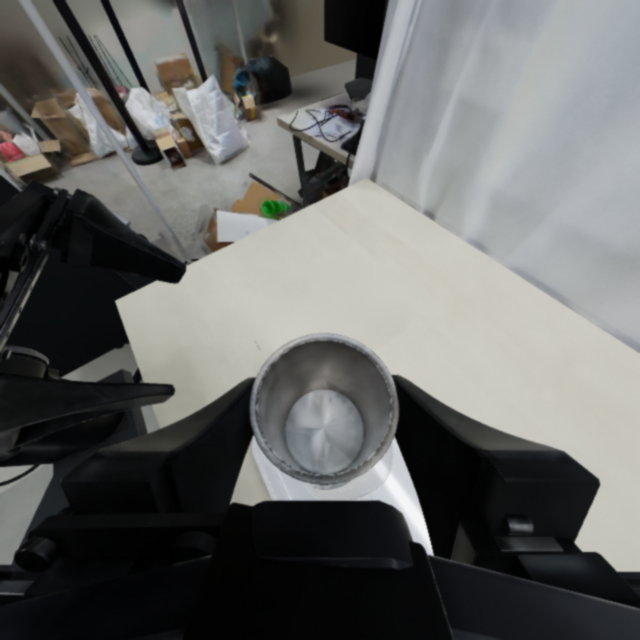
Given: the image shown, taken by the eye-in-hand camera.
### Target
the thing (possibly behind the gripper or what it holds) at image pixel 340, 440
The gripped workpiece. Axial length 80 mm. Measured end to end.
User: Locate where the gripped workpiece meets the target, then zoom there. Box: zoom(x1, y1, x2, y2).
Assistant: zoom(190, 260, 450, 520)
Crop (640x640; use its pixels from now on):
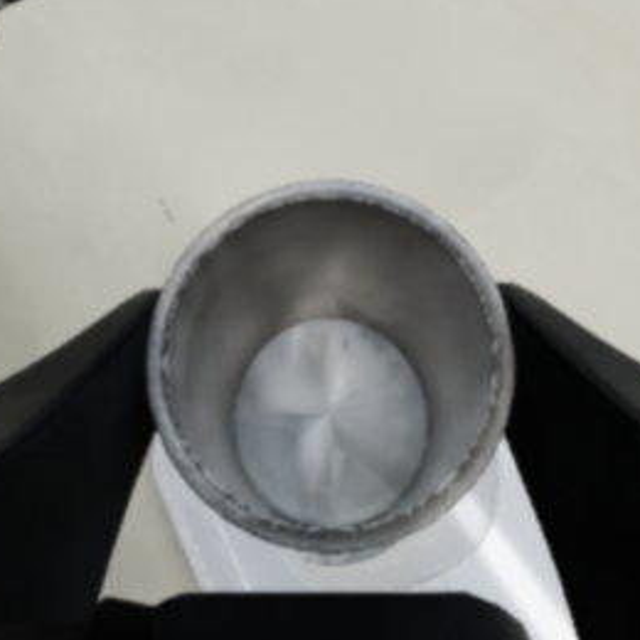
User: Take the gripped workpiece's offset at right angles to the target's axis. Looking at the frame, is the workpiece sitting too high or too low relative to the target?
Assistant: Too high
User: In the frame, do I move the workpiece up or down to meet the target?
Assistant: down
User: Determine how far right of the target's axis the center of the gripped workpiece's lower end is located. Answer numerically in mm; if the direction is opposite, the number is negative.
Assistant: -12.6
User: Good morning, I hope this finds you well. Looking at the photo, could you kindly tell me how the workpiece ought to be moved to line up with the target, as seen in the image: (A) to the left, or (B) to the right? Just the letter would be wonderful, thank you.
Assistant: B
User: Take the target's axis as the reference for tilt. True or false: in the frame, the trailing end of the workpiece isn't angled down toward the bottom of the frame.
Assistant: True
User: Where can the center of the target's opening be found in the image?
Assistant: (370, 443)
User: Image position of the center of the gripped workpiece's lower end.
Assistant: (330, 423)
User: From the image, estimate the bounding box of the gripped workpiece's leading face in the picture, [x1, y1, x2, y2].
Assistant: [216, 313, 445, 565]
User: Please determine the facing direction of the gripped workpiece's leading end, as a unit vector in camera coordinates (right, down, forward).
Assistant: [0.02, 0.62, 0.79]
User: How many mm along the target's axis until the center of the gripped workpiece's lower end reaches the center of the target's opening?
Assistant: Unclear when looking along the axis: about 0 to 18 mm. A side view would help.
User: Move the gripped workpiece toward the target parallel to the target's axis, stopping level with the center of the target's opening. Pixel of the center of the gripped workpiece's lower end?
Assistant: (330, 425)
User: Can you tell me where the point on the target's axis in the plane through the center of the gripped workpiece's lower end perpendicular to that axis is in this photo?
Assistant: (372, 442)
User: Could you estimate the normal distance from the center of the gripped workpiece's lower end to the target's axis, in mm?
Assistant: 13.6
